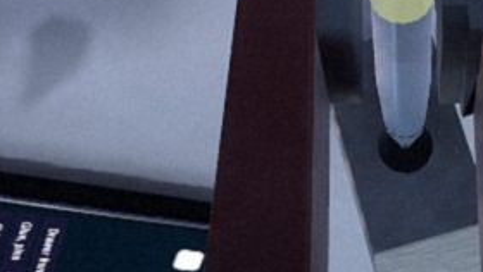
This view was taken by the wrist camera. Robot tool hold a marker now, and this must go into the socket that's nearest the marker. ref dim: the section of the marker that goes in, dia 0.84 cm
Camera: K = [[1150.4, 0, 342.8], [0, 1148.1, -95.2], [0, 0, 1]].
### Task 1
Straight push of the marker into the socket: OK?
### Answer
No. Tilt the marker's back end 6° to the near side, pivoting on its leading end. Then guide it straight in.
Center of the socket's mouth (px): (405, 145)
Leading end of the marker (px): (405, 142)
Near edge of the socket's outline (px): (407, 173)
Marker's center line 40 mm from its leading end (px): (402, 34)
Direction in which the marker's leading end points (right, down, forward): [0.05, 0.56, 0.82]
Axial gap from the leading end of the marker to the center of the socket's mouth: 2 mm
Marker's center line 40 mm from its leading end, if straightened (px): (399, 59)
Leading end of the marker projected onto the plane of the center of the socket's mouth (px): (405, 146)
